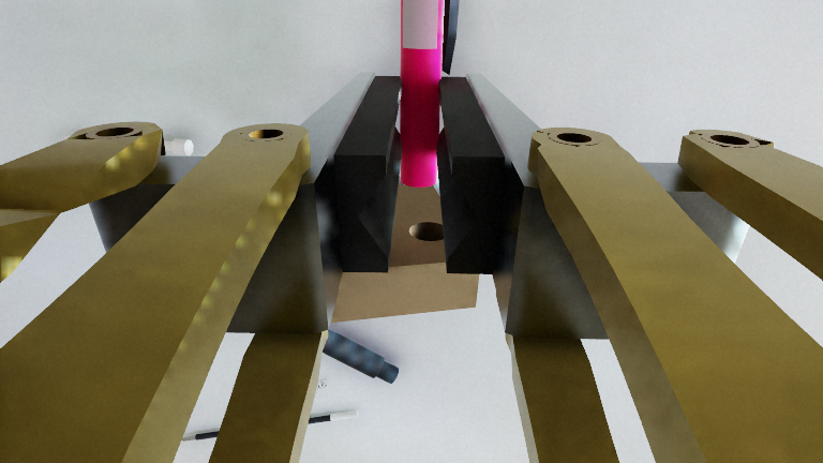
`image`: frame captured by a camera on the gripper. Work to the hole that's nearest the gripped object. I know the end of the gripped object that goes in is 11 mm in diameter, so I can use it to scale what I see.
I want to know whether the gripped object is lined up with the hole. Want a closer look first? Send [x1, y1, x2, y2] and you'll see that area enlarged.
[280, 40, 530, 290]
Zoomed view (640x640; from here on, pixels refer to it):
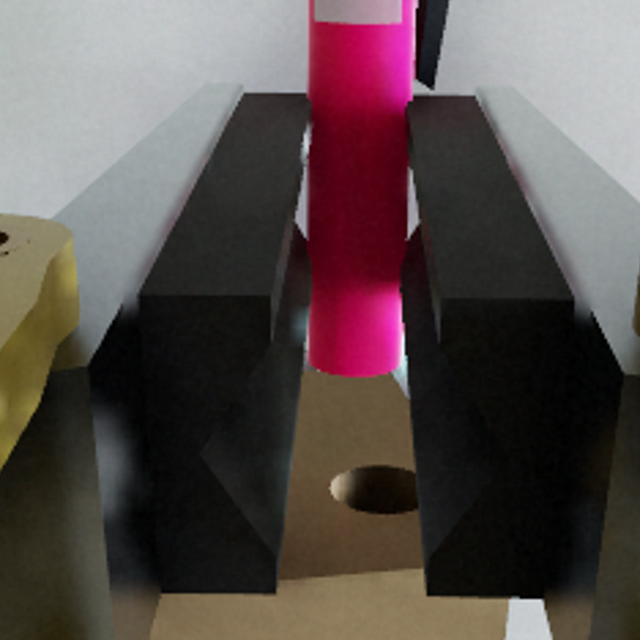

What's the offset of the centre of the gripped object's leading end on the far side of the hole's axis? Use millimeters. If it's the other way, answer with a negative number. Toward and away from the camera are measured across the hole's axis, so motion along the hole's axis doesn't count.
2

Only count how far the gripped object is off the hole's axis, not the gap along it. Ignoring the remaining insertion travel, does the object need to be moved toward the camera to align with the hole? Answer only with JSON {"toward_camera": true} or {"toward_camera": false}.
{"toward_camera": true}

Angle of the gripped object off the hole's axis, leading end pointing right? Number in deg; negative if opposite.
1

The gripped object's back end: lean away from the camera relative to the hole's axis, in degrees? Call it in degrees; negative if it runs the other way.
1
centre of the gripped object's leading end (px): (354, 359)
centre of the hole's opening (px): (382, 489)
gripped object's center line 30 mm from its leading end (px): (359, 89)
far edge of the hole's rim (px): (382, 465)
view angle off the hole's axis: 62 degrees
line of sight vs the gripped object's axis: 69 degrees
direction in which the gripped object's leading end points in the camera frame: [-0.01, 0.89, 0.46]
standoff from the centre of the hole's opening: 16 mm
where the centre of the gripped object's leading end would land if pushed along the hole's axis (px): (350, 478)
